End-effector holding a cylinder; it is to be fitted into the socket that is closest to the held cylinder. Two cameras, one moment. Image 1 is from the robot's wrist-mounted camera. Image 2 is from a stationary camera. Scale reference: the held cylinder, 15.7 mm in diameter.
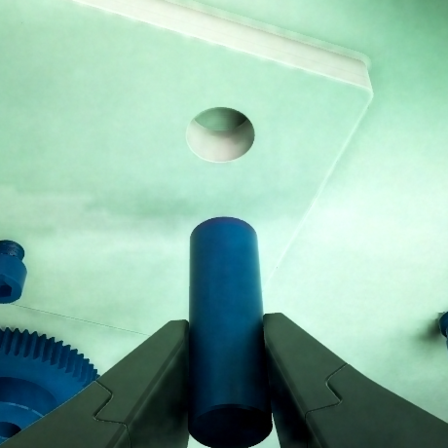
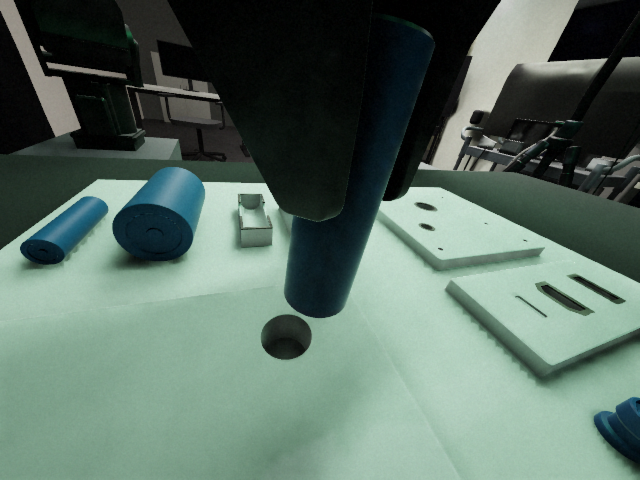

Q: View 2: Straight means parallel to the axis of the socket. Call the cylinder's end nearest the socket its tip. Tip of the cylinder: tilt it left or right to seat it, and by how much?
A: Right by 2°
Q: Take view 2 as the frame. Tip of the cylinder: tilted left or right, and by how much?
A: Left by 2°
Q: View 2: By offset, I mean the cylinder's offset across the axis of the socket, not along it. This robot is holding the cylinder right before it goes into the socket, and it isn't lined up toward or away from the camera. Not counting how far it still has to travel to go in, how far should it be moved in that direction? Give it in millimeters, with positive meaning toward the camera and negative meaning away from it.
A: -7 mm
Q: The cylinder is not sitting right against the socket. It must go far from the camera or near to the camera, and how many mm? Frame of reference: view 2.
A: Far from the camera, by 7 mm.
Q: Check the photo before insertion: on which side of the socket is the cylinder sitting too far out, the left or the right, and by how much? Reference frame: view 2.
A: The right, 7 mm
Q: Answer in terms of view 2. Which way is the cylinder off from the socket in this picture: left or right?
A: right
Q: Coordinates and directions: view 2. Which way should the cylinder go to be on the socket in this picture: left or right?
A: left
